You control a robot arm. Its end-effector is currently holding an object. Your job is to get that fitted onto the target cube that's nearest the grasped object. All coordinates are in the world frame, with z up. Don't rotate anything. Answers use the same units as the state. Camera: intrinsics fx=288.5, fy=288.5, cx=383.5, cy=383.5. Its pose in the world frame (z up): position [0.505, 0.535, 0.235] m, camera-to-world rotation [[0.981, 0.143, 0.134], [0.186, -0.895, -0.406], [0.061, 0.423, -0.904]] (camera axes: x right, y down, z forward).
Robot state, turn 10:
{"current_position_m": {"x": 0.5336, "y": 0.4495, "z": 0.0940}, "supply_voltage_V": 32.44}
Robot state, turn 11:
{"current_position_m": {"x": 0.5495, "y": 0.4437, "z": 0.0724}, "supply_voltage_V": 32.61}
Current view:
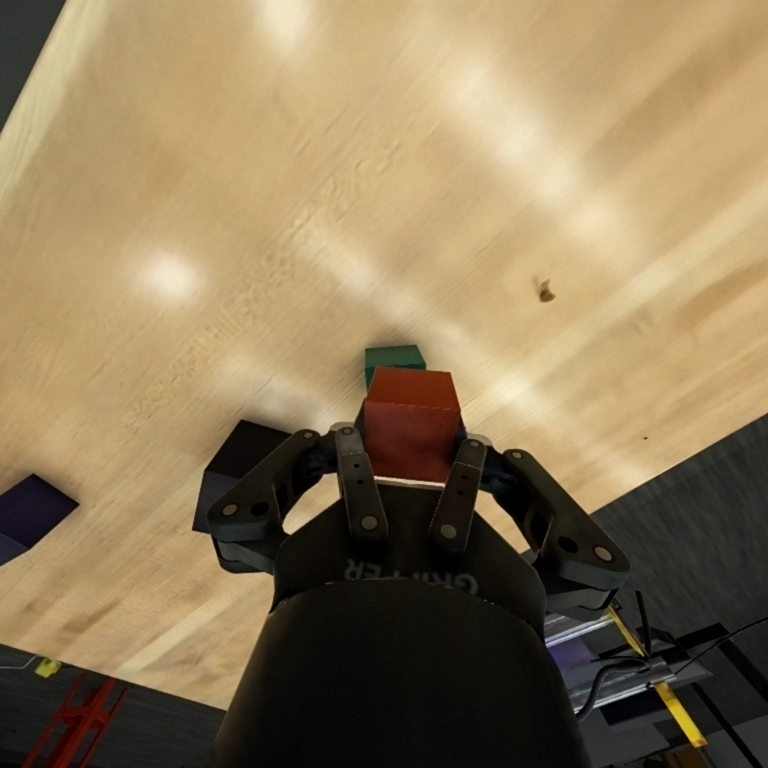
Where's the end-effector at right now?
{"x": 0.5495, "y": 0.4437, "z": 0.0724}

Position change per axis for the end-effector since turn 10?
{"x": 0.0159, "y": -0.0058, "z": -0.0216}
